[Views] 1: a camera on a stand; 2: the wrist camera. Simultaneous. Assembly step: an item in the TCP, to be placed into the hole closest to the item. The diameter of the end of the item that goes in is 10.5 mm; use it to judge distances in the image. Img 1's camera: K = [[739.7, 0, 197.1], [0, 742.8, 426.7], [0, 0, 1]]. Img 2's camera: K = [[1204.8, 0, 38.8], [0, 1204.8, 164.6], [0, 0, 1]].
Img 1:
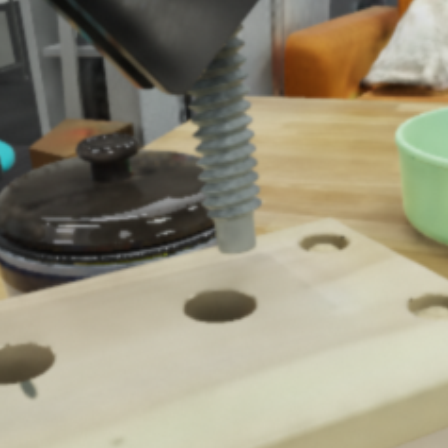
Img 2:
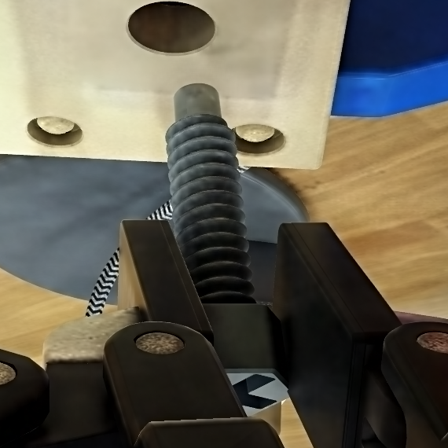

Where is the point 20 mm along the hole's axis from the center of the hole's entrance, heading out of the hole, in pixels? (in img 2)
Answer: [162, 133]
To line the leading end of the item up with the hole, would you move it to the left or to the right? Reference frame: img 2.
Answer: Left
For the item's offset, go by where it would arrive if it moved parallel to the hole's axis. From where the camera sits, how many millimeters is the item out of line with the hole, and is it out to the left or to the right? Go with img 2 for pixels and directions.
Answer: 4.7 mm, to the right
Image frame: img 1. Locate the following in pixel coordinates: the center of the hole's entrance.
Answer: [219, 304]
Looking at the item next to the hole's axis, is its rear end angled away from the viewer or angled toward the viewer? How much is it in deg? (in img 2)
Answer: Toward, 1.6°
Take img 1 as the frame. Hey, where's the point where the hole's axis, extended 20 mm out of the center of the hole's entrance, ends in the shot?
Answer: [213, 201]
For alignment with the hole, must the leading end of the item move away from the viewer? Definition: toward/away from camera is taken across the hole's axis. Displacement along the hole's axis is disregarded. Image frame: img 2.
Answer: No
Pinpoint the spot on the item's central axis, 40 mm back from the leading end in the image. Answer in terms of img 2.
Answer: [219, 319]
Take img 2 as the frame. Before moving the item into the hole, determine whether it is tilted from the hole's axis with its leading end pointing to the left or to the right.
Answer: Left
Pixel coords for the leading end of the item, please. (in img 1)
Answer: [237, 249]
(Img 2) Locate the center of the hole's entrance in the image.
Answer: [171, 29]
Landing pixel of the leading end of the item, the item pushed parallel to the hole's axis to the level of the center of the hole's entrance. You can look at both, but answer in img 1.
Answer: [239, 288]
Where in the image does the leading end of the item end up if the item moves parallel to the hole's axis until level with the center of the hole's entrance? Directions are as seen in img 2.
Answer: [198, 53]
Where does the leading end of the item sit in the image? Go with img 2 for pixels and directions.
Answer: [195, 94]
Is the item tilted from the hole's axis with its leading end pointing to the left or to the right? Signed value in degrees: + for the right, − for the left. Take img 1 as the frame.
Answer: 4.7
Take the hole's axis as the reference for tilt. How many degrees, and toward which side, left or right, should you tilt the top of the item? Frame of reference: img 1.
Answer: 4.7 degrees, right
